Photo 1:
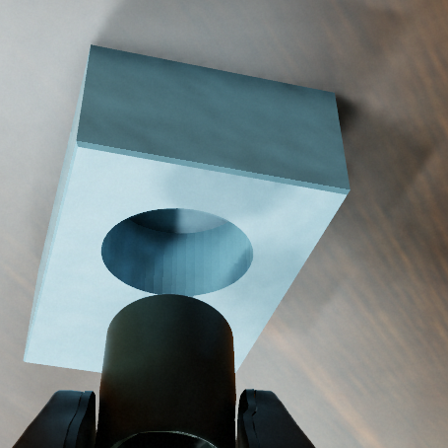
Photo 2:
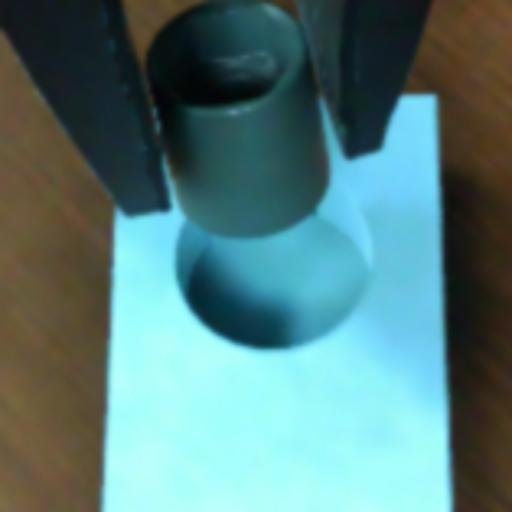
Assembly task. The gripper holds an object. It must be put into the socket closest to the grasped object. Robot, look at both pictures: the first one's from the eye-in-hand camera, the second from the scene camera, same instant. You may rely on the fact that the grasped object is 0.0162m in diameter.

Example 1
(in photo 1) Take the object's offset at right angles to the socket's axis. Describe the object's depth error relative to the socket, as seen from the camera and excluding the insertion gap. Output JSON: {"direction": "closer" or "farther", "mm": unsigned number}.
{"direction": "closer", "mm": 2}

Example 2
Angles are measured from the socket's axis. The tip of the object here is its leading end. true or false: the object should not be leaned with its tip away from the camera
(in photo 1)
true

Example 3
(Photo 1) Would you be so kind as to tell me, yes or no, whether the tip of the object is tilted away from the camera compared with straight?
Yes

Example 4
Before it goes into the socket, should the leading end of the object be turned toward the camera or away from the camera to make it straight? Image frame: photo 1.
toward
